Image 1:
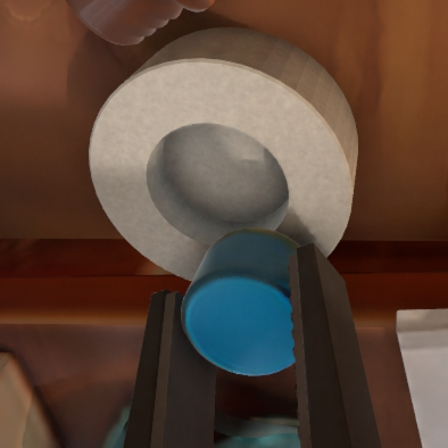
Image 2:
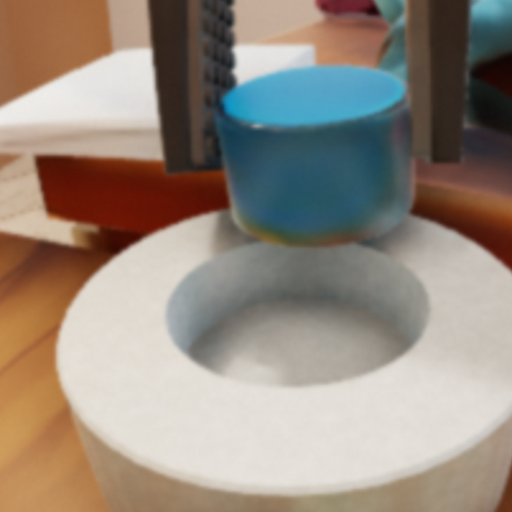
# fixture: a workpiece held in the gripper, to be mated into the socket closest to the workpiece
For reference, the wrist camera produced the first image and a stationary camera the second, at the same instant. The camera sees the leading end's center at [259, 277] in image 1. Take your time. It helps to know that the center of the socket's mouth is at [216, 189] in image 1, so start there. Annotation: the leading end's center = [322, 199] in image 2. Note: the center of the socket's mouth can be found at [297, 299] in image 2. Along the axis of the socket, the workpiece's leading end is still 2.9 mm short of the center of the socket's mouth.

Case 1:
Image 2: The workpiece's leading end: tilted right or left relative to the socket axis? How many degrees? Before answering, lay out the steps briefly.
Leading end at [322, 199]
20 mm back along its center line: [313, 94]
If it were straight, that would be at [322, 91]
The difference has a component of 9.3 px left
At about 6.17 px/mm, that's 9.3 / 6.17 = 1.5 mm
Its back end leans asin(1.5 / 20) = 4° that way, so its leading end points right
Answer: right, 4°

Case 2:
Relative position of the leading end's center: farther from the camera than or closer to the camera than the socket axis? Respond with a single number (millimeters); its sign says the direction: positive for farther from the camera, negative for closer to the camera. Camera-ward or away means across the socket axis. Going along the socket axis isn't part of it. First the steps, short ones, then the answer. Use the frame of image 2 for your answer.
Image 2: leading end at [322, 199], socket at [297, 299]
Image 1: leading end at [259, 277], socket at [216, 189]
Let g be the gap along the axis, d the offset away from image 2's camera, and s the offset to the right in image 2
s ≈ 4.2 mm
In image 2 it looks 17.6 mm out along the axis: 0.84 g + 0.55 d - 0.02 s = 17.6
In image 1 it looks 21.5 mm across the axis (right is positive): 0.85 d - 0.52 s = 21.5
Solving: g = 2.8 mm, d = 27.9 mm
Answer: +27.9

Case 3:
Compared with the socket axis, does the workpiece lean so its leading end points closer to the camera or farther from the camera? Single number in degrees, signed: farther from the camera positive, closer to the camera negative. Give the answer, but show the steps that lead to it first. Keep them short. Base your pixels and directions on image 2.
If it were straight, the workpiece would be seen about 66° from end-on
It's seen about 61° from end-on
Its back end leans 66 - 61 = 5° closer to the camera, so its leading end points farther from the camera
Answer: +5

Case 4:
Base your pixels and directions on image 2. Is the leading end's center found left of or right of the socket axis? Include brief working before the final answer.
Leading end at [322, 199], socket at [297, 299]
Gap along the axis ≈ 2.9 mm
Pushed straight in, it lands at [322, 214]
Its miss has a component of 26.4 px right
Scale that way ≈ 6.22 px/mm
Offset = 26.4 / 6.22 = 4.2 mm
Answer: right

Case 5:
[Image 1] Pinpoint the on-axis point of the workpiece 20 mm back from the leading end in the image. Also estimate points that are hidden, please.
[244, 325]

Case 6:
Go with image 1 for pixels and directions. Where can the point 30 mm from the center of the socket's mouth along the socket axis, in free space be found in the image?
[177, 265]

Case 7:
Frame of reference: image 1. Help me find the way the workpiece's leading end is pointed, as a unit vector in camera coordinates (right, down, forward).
[0.15, -0.42, 0.90]

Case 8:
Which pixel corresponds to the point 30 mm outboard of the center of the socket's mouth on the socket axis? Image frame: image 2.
[291, 91]

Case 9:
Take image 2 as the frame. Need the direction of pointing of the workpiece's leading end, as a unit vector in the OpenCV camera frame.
[0.05, 0.70, 0.71]

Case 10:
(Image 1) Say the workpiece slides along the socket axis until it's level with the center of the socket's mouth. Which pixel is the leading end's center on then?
[261, 270]
